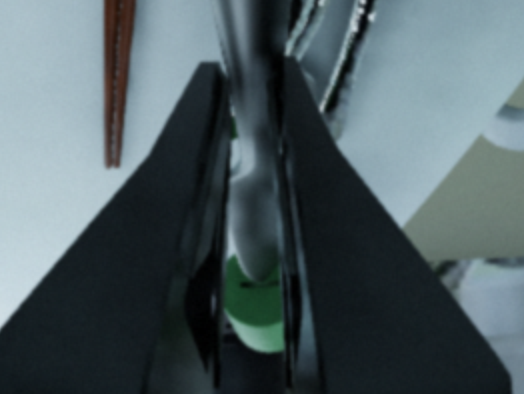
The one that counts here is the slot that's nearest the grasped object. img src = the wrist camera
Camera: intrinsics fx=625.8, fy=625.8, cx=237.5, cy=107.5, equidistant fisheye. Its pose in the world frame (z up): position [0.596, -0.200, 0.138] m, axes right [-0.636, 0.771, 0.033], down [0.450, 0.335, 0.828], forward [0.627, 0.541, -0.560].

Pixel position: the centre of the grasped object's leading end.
x=260, y=281

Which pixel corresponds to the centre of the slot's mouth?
x=261, y=284

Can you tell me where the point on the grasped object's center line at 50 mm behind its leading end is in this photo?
x=256, y=240

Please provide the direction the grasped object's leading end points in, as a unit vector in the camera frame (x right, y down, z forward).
[0.06, 0.53, 0.85]

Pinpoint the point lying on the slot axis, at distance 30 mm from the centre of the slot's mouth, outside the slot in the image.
x=254, y=259

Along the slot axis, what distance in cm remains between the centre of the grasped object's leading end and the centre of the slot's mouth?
Hard to tell at this size: about 0 to 1.6 cm. A closer look would help.

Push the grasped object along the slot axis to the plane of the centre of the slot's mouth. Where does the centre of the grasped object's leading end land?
x=261, y=284

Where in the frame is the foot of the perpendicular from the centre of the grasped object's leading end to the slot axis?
x=260, y=281

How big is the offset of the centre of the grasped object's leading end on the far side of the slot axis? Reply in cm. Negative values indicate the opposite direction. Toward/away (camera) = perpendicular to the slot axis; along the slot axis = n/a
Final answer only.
0.0

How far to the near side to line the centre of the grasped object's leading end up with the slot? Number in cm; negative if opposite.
0.0

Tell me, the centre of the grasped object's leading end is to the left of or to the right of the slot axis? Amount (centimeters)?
0.0 cm

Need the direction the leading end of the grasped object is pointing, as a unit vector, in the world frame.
[0.73, 0.68, -0.04]

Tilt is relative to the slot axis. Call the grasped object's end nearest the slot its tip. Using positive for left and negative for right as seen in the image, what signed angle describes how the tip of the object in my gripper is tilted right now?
2.9°

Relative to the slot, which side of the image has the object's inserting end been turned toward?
Left

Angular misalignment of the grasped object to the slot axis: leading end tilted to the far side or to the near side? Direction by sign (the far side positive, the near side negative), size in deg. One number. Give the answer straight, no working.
2.8

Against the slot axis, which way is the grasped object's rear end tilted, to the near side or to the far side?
Near side

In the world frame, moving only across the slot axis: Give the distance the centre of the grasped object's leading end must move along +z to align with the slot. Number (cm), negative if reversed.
0.0

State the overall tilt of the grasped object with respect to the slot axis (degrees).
4.1°
